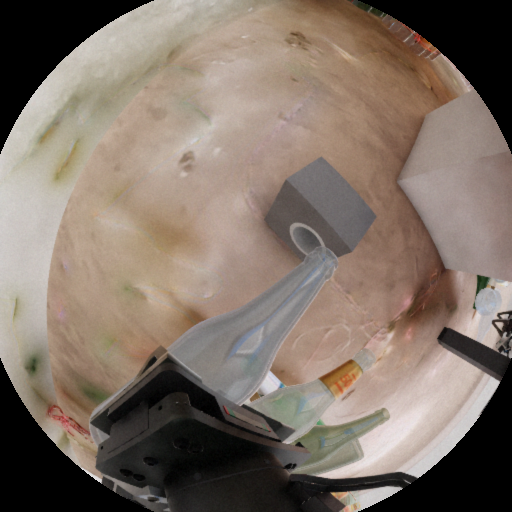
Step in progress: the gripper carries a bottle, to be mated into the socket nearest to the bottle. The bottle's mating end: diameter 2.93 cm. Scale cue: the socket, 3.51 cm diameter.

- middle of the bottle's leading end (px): x=327, y=257
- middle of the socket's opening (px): x=307, y=241
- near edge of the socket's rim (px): x=313, y=233
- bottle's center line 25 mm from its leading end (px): x=310, y=275
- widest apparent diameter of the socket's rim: 37 px
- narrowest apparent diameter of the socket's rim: 19 px
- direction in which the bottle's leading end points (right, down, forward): [0.72, -0.63, 0.29]
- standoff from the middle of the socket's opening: 0.1 mm
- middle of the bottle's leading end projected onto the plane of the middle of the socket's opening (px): x=327, y=257
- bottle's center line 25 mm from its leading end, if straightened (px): x=310, y=275
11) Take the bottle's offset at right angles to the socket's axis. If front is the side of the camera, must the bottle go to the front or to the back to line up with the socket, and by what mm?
To the back, 5.8 mm.
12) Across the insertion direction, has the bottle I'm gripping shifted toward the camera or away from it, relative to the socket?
It has shifted toward the camera.
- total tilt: 0°
